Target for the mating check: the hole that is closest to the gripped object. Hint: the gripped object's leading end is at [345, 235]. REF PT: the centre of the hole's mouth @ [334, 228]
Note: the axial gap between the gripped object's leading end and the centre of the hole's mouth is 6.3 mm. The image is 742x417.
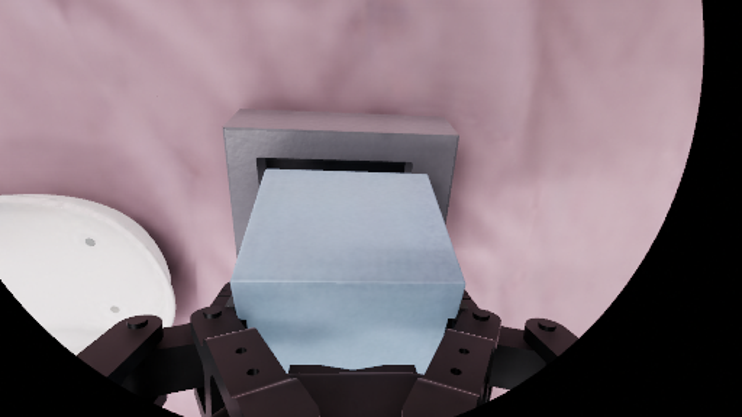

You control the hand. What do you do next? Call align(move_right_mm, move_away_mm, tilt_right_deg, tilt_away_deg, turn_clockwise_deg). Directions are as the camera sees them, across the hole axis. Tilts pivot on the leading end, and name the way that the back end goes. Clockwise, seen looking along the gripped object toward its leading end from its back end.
align(-5.2, -0.1, 0, -7, -1)
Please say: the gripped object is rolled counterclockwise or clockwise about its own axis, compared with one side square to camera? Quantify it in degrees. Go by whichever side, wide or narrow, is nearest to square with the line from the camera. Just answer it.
Clockwise, 2.6°
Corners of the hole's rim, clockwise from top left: [255, 157], [412, 162], [399, 288], [265, 287]
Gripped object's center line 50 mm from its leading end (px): [346, 316]
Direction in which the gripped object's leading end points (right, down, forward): [-0.06, -0.56, 0.83]
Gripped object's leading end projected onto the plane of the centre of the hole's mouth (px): [345, 229]
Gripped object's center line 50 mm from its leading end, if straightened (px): [345, 303]
